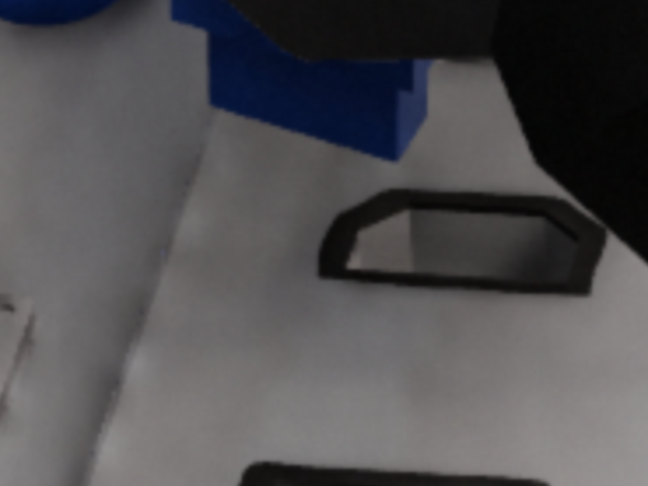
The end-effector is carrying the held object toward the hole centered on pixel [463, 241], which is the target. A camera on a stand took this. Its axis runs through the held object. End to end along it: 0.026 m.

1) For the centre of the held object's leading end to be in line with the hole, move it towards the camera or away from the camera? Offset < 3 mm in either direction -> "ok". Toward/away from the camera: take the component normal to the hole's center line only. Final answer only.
ok
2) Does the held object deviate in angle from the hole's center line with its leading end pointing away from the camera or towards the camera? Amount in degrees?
8.3° away
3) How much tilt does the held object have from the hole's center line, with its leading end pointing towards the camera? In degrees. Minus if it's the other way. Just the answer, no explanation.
-8.3
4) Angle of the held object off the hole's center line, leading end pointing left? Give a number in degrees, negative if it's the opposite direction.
3.2
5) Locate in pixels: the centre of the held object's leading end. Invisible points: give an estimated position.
(323, 102)
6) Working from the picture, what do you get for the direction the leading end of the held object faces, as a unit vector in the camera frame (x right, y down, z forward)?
[-0.01, 0.69, 0.72]
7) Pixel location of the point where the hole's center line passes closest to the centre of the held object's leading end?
(453, 90)
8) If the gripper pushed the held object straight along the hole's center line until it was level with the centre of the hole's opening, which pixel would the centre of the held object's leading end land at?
(334, 253)
